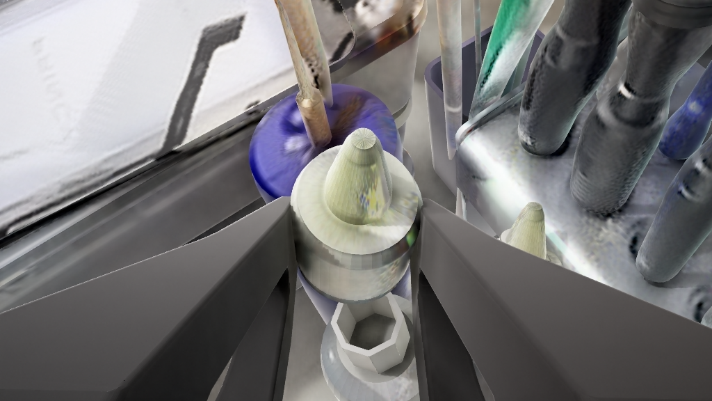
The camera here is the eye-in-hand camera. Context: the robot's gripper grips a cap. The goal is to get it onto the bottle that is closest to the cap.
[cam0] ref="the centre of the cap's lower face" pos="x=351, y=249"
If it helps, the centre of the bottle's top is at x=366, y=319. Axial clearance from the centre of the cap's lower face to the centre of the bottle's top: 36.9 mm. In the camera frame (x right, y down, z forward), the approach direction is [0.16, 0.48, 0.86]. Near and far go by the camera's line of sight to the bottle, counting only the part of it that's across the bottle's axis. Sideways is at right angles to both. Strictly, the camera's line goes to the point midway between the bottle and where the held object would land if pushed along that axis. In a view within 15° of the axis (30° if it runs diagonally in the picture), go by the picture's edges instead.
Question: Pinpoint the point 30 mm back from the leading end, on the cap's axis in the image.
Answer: x=356, y=169
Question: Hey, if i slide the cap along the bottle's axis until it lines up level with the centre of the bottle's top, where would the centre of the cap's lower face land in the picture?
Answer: x=376, y=309
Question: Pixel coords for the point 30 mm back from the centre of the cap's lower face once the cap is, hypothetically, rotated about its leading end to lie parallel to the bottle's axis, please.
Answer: x=318, y=168
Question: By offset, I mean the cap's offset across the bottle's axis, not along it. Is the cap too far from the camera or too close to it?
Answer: Too far from the camera, by 1.2 mm.
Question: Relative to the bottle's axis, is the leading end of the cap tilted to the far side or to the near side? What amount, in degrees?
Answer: Far side, 5.0°
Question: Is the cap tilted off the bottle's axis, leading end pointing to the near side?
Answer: No
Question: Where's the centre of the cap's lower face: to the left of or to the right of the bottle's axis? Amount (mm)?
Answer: Right, 3.3 mm
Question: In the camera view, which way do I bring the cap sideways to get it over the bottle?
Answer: To the left
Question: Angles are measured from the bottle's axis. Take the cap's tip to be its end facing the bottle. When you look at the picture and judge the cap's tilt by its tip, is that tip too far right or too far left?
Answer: The tip is too far left.
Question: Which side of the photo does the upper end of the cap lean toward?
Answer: The right.
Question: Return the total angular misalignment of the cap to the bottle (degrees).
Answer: 11.0°
